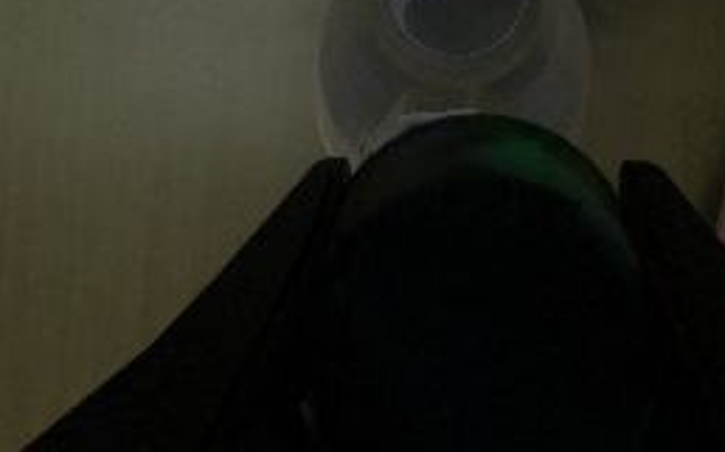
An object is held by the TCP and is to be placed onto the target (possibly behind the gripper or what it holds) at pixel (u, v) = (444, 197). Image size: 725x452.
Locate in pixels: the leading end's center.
(478, 271)
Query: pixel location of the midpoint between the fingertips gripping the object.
(479, 212)
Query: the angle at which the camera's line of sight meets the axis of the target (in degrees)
20
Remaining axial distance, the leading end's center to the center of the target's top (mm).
31.5 mm
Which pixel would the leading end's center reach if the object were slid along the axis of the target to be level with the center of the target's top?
(474, 169)
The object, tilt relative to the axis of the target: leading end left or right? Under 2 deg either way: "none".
none
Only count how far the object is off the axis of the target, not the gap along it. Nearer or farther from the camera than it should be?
nearer
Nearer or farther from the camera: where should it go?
farther
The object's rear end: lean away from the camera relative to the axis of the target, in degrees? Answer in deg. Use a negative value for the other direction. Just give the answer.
-1
